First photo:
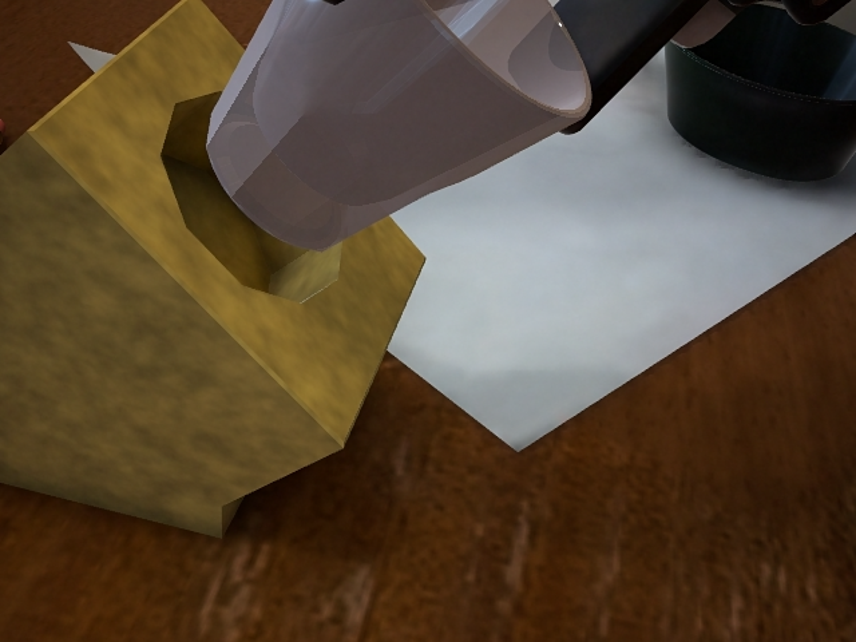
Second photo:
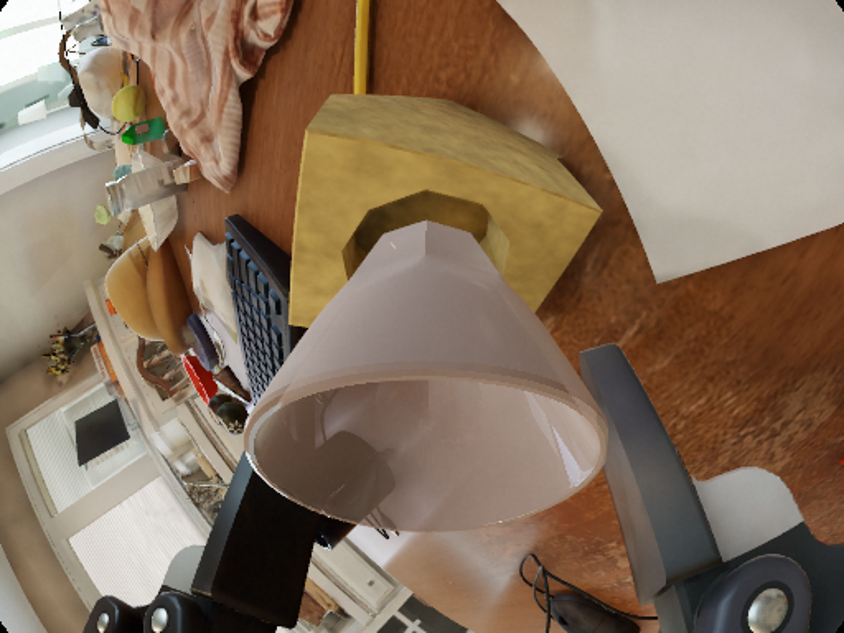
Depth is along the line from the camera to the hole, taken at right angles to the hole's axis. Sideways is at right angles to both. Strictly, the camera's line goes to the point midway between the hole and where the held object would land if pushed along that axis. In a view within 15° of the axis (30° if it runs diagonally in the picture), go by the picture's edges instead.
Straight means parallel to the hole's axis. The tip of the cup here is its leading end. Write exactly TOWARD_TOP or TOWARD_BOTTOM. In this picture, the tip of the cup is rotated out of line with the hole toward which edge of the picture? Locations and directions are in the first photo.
TOWARD_BOTTOM
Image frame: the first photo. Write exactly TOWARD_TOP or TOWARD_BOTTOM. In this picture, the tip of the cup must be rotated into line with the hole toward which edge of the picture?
TOWARD_TOP
